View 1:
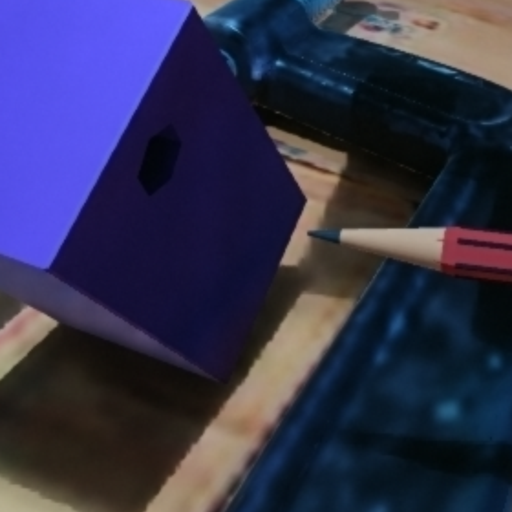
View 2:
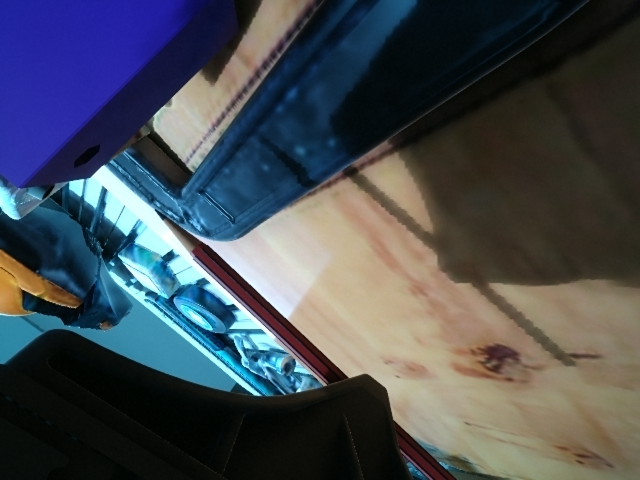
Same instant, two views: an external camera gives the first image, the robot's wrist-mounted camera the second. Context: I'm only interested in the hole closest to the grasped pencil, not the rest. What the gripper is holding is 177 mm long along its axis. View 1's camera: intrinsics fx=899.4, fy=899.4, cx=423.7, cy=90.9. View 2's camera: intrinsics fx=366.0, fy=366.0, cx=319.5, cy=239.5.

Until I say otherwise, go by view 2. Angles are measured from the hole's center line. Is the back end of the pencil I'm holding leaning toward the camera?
Yes.

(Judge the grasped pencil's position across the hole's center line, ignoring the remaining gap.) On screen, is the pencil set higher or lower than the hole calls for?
higher

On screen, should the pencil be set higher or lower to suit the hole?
lower

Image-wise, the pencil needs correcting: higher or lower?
Lower

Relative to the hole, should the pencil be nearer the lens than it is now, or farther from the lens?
Nearer

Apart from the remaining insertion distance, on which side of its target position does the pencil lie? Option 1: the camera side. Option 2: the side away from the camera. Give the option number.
2

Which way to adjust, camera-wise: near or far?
Near.
